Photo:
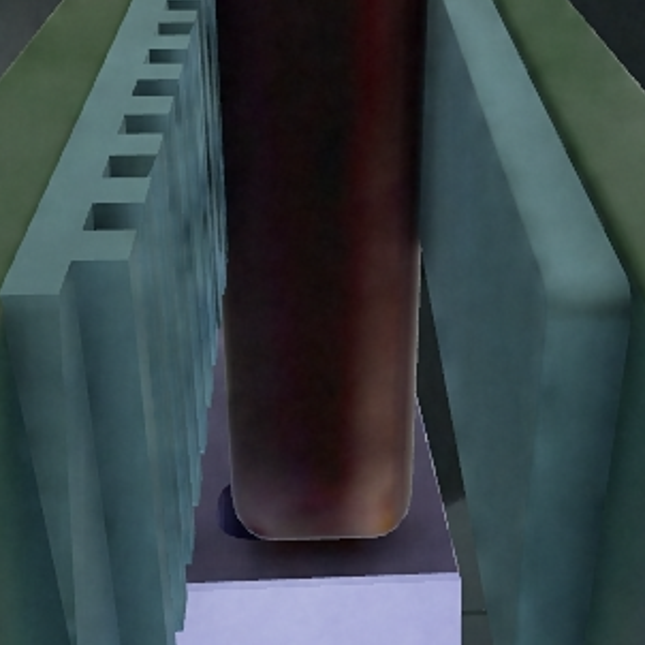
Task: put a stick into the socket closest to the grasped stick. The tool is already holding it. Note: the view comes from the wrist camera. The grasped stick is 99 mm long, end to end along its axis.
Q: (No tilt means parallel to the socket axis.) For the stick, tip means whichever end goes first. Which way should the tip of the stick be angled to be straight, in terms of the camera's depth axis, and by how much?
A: Toward the camera, 15°
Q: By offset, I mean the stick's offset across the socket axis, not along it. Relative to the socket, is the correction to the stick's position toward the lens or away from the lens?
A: Away from the lens
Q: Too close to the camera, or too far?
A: Too close.
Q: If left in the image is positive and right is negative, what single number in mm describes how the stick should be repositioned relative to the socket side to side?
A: +1.7 mm
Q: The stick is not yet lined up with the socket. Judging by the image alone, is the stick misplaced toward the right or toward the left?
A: Toward the right
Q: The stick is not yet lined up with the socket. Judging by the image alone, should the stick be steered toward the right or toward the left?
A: Toward the left
